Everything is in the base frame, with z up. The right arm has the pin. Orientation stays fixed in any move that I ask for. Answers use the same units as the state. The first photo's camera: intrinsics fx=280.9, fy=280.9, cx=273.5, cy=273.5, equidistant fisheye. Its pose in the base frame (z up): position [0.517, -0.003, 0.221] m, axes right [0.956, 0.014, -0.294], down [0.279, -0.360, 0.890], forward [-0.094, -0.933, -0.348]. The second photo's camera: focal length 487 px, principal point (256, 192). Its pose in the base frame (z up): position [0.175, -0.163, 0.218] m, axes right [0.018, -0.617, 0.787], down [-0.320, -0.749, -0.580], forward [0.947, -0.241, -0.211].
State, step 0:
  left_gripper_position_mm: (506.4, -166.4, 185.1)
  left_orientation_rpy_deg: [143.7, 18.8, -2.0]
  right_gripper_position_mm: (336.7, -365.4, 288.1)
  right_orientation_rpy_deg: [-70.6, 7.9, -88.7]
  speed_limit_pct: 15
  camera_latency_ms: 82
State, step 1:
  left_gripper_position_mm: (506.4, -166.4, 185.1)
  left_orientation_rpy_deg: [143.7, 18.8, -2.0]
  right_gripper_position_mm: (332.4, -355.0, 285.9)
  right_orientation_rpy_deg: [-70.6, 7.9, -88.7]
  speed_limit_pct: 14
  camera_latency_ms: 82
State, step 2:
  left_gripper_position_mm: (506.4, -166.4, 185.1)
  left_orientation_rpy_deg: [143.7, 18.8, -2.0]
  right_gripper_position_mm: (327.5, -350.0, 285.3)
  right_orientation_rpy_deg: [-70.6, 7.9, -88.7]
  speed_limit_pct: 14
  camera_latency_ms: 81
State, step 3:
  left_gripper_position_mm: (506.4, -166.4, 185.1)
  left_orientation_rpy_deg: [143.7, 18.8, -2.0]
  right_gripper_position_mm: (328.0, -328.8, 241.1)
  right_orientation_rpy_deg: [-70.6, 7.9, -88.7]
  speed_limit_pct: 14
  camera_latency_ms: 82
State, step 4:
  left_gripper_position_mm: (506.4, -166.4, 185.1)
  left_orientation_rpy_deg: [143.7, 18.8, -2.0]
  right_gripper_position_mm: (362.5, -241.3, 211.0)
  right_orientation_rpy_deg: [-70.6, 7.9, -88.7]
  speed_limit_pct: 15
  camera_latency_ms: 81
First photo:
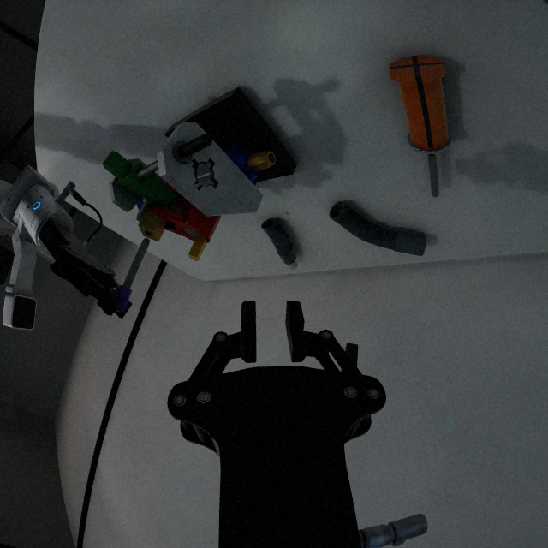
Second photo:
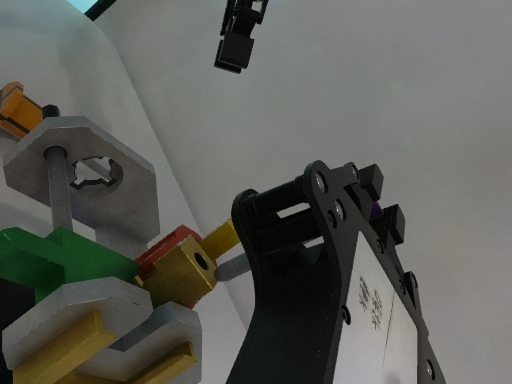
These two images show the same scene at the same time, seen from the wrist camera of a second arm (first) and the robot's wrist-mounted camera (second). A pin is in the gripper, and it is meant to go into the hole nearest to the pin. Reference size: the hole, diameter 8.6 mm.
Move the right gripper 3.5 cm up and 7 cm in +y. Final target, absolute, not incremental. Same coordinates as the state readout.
(362.5, -171.3, 246.0)
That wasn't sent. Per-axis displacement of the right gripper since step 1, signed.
(30.1, 113.7, -74.9)
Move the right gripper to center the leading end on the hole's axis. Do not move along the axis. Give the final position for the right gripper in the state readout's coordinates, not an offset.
(366.3, -232.8, 211.0)
